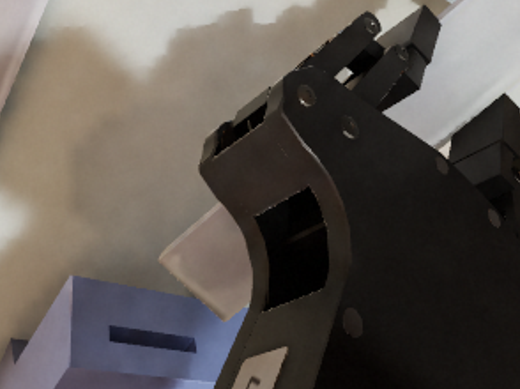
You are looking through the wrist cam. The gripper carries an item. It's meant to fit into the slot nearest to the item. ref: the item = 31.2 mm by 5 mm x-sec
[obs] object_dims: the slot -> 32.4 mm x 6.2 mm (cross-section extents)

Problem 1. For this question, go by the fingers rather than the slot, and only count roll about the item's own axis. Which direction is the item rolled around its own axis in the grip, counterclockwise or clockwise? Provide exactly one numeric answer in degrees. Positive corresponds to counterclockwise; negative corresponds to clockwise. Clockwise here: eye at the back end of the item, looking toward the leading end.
0
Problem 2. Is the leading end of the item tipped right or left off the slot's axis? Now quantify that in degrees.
left, 13°
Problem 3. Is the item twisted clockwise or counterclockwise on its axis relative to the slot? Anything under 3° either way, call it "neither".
clockwise
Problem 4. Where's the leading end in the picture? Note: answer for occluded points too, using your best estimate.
(192, 289)
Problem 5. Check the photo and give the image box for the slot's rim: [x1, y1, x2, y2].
[108, 325, 197, 353]
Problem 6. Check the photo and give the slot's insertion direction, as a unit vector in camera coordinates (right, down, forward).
[-0.54, 0.79, 0.28]
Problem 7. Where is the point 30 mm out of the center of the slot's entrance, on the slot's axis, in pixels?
(197, 278)
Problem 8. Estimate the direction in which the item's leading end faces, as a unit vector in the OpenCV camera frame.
[-0.72, 0.65, 0.25]
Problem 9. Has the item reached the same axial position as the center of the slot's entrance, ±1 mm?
no
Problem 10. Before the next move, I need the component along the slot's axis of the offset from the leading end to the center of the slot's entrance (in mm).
26 mm
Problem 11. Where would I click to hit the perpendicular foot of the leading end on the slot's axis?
(191, 288)
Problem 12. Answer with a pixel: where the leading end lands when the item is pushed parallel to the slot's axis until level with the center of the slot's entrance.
(155, 340)
